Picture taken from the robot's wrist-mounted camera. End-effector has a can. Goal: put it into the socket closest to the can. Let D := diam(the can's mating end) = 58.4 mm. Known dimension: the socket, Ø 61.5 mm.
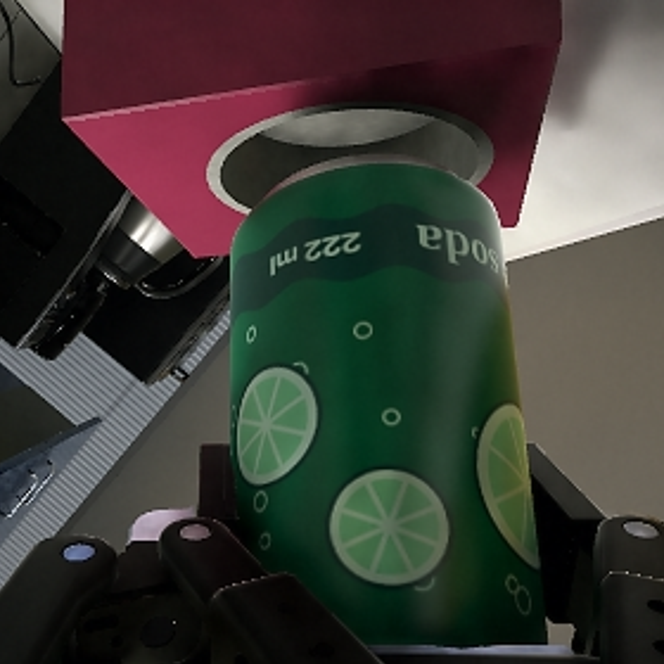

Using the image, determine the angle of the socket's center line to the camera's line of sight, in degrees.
66°
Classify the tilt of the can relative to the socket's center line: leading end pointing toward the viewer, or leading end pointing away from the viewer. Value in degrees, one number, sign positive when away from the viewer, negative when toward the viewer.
12
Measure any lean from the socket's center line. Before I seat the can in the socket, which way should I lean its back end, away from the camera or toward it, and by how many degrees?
Away from the camera, by 12 degrees.
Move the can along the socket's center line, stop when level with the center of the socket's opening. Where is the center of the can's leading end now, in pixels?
(358, 150)
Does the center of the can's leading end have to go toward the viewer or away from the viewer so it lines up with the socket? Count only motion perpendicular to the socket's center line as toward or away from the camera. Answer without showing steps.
Away
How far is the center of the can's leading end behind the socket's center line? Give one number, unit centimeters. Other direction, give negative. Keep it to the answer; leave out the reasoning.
-1.3
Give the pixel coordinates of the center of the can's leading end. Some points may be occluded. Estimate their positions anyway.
(359, 221)
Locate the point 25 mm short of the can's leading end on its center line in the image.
(365, 322)
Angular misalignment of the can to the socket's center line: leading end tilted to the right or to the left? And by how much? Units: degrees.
Left, 2°
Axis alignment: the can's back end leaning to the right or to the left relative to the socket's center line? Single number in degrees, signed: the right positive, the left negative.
2
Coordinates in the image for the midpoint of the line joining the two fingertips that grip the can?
(358, 476)
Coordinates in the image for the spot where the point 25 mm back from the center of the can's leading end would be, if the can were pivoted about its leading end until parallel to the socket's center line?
(360, 330)
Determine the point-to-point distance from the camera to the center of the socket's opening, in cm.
20.5 cm
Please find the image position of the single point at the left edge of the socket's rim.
(221, 184)
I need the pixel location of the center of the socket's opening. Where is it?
(345, 175)
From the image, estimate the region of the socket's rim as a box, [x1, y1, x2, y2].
[219, 109, 479, 223]
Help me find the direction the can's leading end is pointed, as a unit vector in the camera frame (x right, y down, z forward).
[0.01, -0.96, 0.29]
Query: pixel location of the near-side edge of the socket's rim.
(344, 110)
